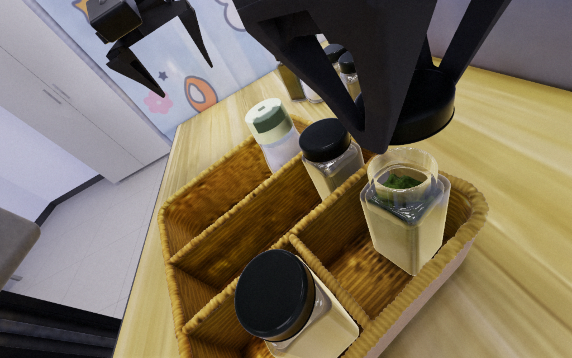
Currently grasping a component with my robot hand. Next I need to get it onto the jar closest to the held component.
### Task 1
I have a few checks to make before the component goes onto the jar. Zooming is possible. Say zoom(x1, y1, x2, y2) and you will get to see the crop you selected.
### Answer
zoom(290, 30, 470, 210)
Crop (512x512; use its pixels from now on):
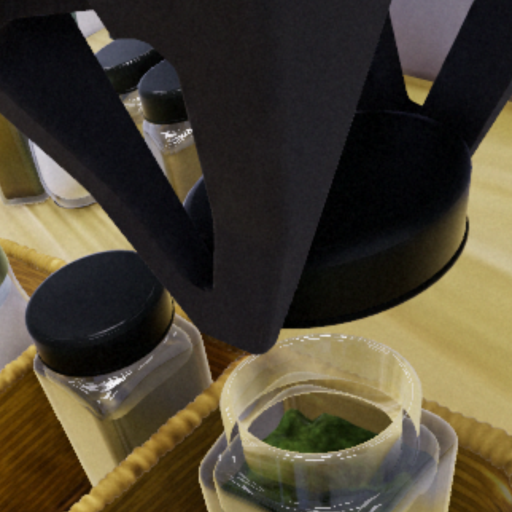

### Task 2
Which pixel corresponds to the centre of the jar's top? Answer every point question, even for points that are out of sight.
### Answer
(313, 391)

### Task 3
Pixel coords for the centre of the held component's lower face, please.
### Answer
(315, 246)

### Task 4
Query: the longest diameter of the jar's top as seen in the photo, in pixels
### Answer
202

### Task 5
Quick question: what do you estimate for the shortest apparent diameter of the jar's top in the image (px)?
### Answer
132

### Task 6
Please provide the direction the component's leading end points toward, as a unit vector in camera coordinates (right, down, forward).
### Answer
[0.40, 0.64, 0.65]

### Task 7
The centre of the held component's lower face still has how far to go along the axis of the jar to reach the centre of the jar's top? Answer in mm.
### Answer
32.5 mm

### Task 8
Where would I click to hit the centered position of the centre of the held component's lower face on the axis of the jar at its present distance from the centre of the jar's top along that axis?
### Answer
(302, 265)

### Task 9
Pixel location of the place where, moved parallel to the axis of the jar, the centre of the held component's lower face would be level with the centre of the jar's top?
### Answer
(324, 373)

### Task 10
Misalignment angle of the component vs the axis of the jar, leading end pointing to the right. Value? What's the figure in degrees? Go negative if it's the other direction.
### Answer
0

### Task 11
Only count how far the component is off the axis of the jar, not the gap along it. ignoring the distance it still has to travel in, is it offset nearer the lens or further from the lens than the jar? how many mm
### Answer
further from the lens, 5.0 mm

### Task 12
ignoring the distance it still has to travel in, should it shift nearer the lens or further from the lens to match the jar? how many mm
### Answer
nearer the lens, 5.0 mm

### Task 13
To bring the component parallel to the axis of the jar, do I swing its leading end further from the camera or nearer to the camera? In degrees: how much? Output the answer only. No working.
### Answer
0°
